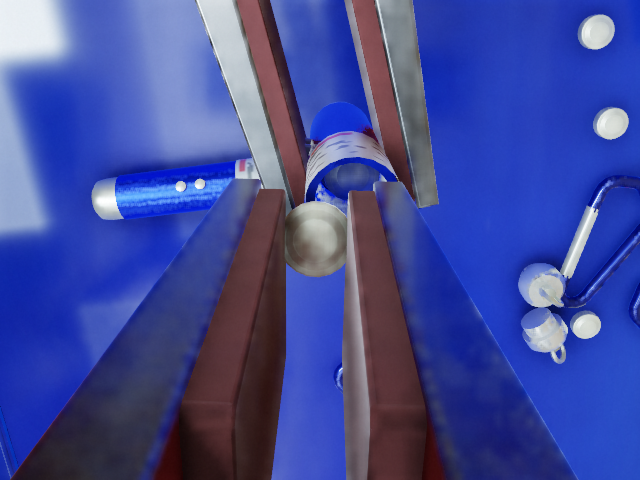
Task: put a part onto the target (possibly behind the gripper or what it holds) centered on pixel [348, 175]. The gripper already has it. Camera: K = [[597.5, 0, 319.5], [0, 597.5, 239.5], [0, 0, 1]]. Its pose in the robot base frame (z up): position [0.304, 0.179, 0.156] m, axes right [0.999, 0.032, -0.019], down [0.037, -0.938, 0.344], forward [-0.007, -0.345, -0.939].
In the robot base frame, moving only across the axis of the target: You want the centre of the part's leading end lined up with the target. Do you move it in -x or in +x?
+x

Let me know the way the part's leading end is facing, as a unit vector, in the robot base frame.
[0.01, -0.24, -0.97]

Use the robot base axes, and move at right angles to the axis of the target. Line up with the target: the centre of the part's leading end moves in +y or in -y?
+y

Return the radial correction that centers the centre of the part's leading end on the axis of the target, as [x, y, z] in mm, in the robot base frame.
[4.4, 2.2, 0.0]

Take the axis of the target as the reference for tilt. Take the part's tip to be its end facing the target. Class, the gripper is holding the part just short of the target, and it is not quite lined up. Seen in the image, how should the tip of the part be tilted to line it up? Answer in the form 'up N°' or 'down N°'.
up 13.8°

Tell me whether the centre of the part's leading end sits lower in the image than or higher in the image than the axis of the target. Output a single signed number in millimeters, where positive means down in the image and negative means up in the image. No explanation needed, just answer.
2

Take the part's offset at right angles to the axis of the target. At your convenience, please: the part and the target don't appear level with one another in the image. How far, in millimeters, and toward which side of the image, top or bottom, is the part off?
Toward the bottom, 2 mm

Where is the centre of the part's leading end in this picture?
(316, 237)

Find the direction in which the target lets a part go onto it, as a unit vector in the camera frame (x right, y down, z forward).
[0.02, -0.34, 0.94]

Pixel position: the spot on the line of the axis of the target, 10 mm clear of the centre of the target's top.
(350, 192)

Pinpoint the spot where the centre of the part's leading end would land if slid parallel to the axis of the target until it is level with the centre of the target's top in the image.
(320, 188)
